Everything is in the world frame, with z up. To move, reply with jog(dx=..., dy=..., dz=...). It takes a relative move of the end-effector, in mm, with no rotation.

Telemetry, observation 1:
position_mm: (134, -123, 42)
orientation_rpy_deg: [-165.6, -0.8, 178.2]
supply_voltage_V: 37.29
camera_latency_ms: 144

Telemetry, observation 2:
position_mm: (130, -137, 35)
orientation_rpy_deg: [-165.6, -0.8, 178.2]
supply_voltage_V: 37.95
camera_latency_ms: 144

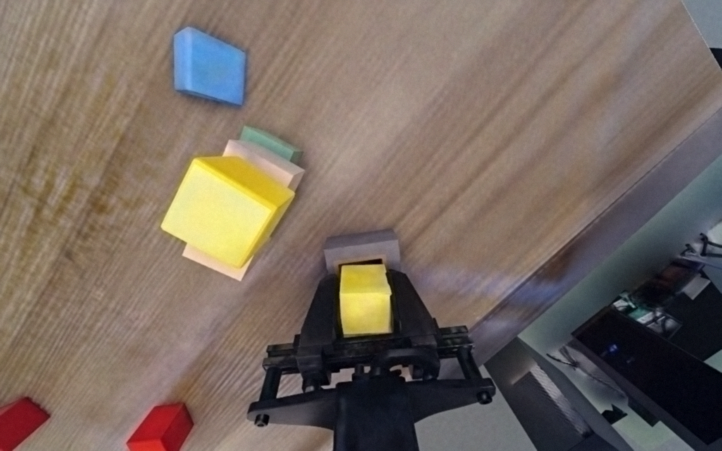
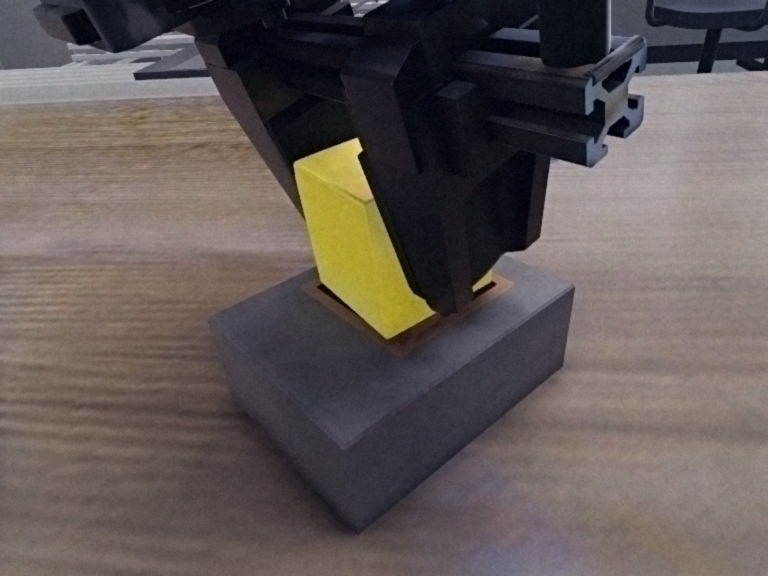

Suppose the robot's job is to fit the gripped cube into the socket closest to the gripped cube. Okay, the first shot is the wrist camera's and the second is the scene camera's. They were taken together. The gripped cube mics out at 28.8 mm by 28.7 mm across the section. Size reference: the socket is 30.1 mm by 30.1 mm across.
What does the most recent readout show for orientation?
[-165.6, -0.8, 178.2]
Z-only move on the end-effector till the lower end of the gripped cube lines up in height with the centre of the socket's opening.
jog(dx=0, dy=0, dz=-1)
